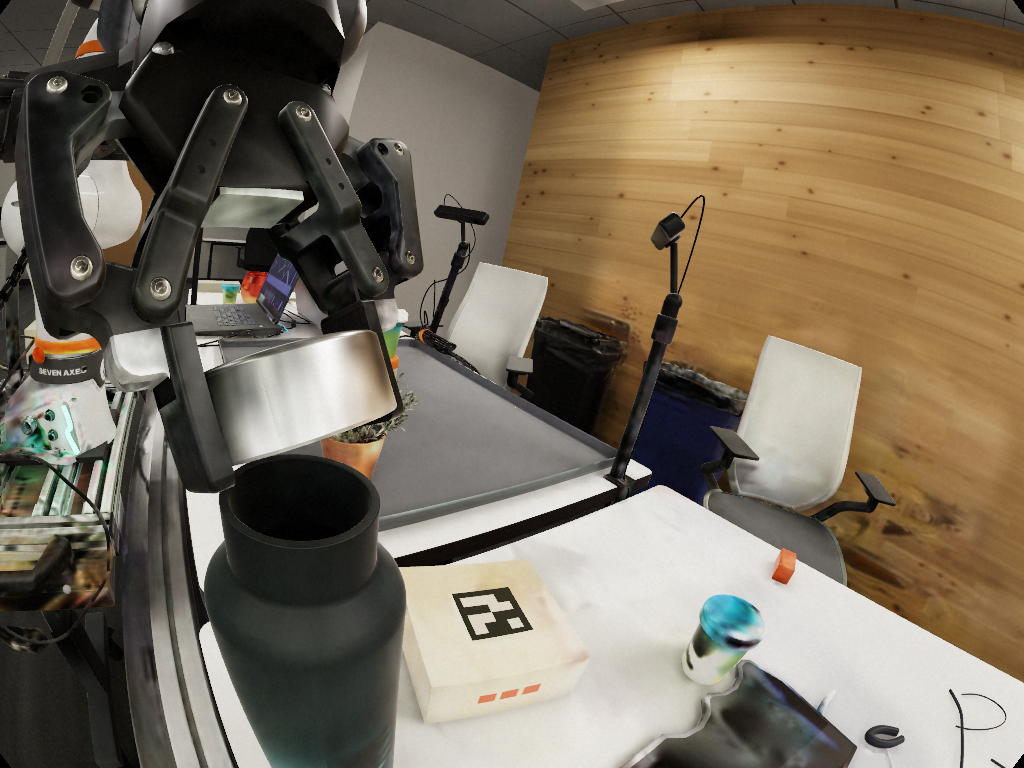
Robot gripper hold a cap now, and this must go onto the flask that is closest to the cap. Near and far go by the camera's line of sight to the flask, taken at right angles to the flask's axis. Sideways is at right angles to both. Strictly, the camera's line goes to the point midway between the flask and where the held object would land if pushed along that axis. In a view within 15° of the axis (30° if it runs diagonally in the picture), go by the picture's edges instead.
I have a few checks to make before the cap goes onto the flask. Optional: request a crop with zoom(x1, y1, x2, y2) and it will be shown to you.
zoom(150, 290, 440, 580)
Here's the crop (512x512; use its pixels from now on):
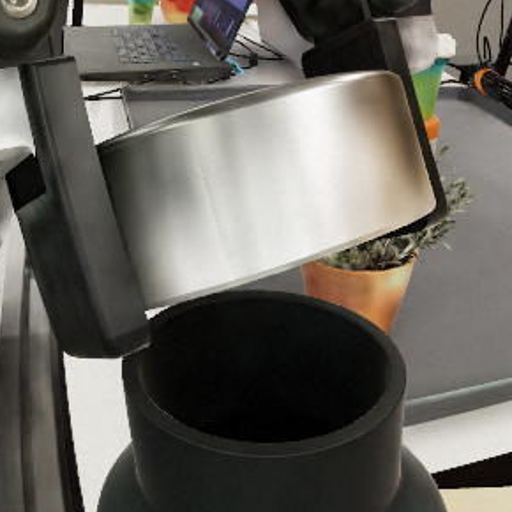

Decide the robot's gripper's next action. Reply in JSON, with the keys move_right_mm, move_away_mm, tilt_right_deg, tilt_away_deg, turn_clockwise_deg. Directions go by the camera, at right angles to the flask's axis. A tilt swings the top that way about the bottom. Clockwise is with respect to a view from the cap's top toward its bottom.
{"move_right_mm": -0.5, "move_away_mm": 0.0, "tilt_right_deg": 19, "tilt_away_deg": -22, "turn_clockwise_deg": 0}
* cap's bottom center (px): (266, 259)
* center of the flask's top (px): (263, 359)
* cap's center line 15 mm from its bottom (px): (238, 165)
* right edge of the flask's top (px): (406, 359)
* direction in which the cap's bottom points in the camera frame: [0.26, 0.96, 0.09]
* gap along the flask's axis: 18.5 mm
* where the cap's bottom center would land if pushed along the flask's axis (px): (266, 359)
